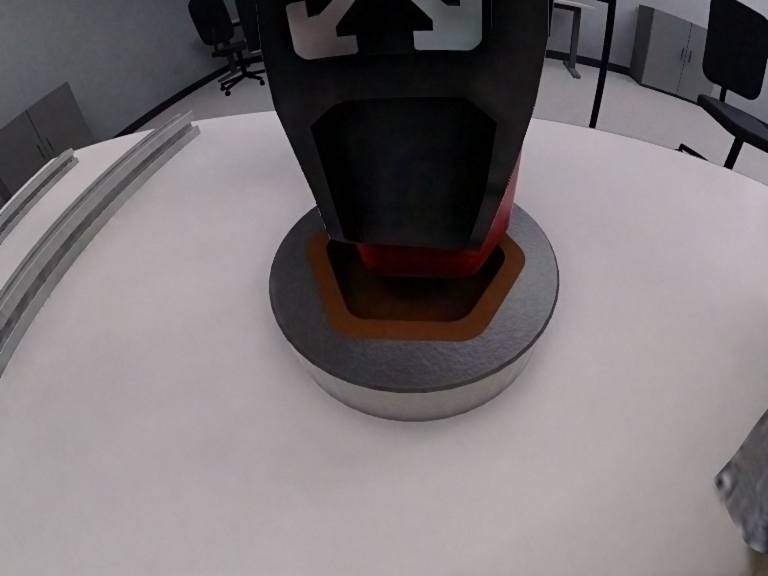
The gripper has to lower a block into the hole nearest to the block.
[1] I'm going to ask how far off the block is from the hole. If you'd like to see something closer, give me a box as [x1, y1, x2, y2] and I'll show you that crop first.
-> [220, 90, 540, 410]
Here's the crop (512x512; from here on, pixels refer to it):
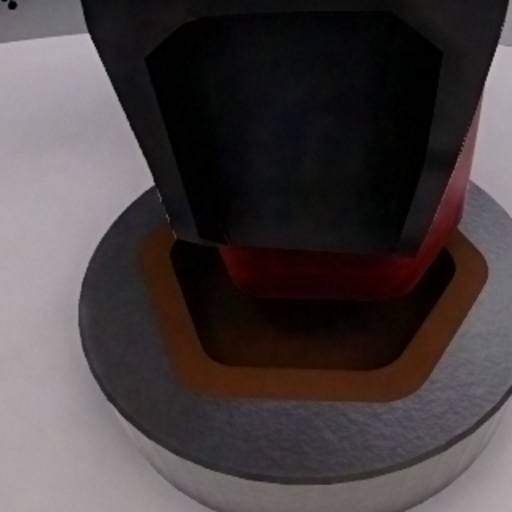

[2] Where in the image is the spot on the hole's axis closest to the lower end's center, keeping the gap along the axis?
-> (307, 251)

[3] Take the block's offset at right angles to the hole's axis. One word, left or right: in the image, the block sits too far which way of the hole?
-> right

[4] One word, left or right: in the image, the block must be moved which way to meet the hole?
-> left

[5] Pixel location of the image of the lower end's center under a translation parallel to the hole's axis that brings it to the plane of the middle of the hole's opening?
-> (327, 218)

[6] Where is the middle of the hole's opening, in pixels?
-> (308, 257)

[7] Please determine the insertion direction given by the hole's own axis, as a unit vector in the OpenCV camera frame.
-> [0.10, 0.64, 0.76]

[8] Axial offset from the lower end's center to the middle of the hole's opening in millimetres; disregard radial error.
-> 1.2 mm

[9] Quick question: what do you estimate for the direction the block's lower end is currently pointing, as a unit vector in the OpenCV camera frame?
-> [0.09, 0.63, 0.77]

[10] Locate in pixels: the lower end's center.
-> (327, 212)

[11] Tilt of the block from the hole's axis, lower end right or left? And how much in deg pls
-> 0°

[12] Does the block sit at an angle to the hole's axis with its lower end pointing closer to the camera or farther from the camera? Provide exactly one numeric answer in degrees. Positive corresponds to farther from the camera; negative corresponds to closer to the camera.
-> 0

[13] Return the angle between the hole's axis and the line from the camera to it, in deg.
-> 46°

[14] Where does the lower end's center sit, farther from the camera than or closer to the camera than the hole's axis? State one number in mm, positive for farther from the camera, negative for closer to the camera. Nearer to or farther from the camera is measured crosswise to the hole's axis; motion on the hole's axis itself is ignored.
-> 9.1

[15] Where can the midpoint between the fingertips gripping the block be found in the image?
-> (320, 116)
